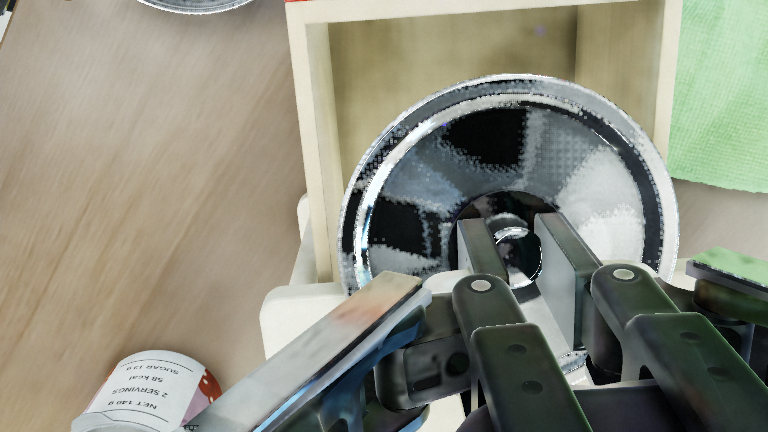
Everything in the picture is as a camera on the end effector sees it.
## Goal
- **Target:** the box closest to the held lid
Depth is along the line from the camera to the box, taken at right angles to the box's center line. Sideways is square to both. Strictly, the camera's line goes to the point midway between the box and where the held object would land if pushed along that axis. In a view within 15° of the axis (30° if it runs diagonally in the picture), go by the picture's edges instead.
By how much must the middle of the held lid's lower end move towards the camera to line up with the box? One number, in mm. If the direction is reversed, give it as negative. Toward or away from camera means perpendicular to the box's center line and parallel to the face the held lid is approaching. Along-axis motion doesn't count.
8.7
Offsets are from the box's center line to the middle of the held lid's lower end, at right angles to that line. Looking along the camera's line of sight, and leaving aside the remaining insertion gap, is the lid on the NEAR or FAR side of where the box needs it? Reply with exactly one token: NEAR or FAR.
FAR
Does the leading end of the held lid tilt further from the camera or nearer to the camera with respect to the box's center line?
further
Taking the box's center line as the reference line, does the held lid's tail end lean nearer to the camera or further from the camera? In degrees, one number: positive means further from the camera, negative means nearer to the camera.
-6
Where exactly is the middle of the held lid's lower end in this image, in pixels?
(505, 245)
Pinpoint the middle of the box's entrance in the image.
(486, 198)
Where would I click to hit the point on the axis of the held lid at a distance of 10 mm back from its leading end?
(512, 256)
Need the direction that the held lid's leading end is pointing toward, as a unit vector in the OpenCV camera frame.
[0.00, -0.25, 0.97]
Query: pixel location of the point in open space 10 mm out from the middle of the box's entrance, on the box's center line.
(491, 209)
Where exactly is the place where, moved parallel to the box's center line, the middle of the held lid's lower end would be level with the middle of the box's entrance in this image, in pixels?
(493, 222)
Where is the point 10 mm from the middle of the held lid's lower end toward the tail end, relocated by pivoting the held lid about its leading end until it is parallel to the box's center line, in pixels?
(512, 260)
